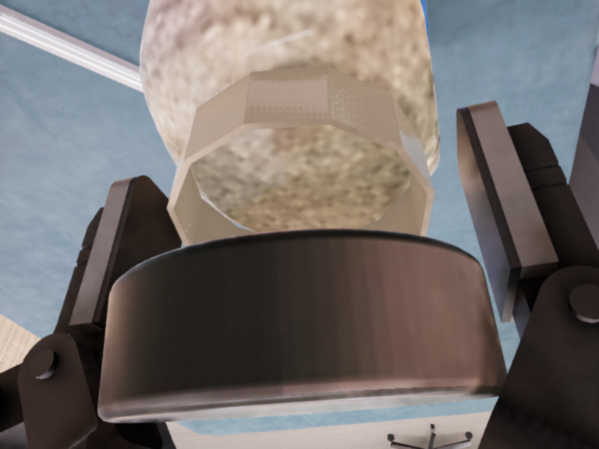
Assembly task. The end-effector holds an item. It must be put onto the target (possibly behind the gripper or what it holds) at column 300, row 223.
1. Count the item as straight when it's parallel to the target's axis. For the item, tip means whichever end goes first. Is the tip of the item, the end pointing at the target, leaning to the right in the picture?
No
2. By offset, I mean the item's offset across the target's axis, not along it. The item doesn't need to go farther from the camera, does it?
Yes, it does.
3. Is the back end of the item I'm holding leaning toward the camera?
No.
